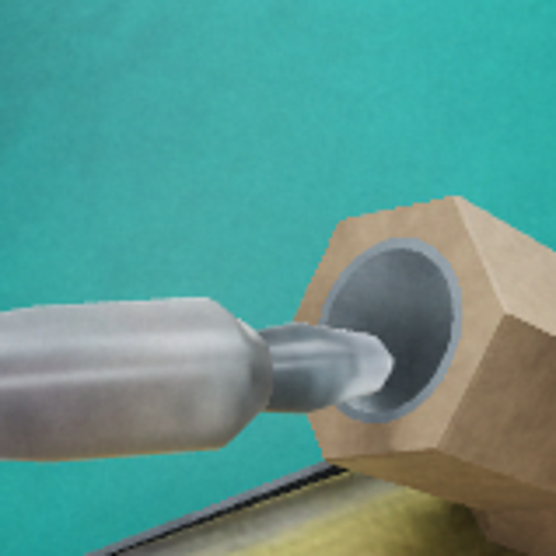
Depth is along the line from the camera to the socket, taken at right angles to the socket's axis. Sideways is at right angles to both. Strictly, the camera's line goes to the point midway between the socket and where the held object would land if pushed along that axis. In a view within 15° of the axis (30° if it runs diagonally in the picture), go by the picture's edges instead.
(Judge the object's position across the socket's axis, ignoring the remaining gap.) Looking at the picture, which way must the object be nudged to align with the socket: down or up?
Up
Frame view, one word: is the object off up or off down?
down
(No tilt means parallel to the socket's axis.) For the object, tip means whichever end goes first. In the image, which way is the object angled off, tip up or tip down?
Tip up
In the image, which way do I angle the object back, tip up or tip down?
Tip down
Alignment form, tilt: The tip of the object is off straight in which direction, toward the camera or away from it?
The tip is off straight by 10° toward the camera.
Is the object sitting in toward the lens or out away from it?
in
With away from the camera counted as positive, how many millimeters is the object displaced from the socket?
-3 mm
